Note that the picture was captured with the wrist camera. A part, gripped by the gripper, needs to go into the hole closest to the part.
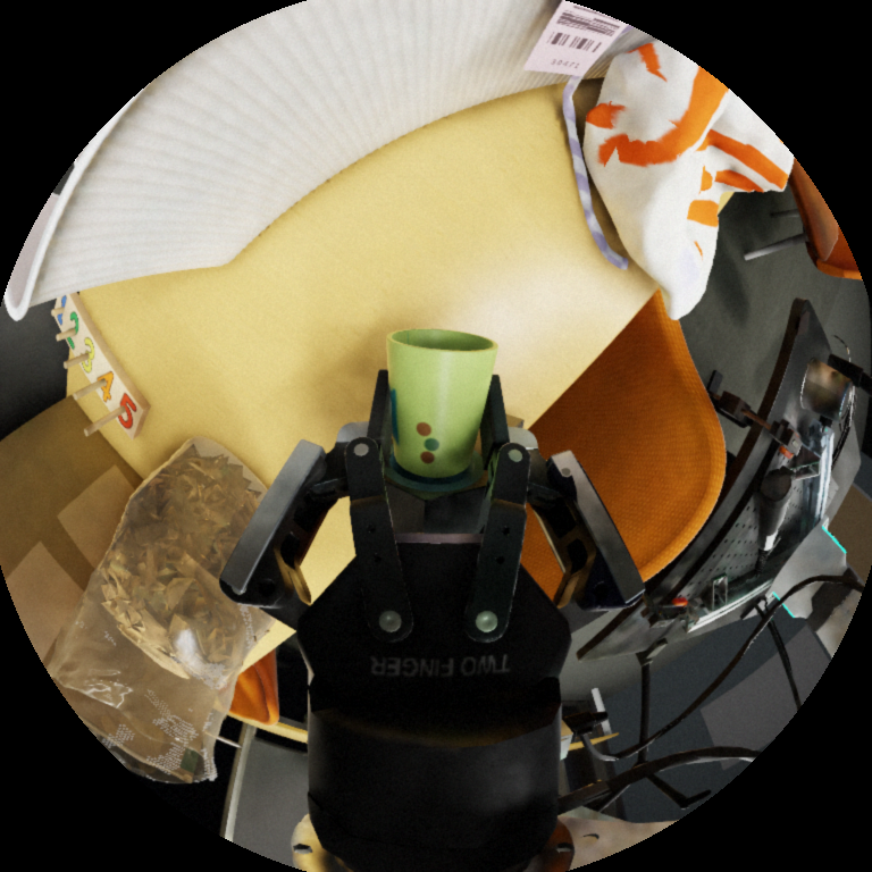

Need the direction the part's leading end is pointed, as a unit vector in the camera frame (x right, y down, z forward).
[-0.07, 0.87, 0.48]
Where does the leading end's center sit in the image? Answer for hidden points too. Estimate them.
(432, 456)
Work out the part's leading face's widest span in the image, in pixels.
77 px
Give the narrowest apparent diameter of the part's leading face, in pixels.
41 px
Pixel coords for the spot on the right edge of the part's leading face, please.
(470, 459)
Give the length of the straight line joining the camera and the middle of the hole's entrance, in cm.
15.1 cm
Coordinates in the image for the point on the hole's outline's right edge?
(474, 463)
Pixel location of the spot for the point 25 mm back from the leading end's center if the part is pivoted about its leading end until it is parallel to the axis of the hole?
(436, 406)
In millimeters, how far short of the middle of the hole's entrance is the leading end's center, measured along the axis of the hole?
3.5 mm
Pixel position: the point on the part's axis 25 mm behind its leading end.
(436, 407)
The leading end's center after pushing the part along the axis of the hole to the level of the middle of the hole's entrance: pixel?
(432, 462)
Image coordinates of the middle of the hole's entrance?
(432, 460)
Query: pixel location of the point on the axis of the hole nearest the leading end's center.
(432, 453)
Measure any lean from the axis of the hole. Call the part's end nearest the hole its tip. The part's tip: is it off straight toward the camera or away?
Away, by 3°.
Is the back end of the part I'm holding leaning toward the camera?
Yes.
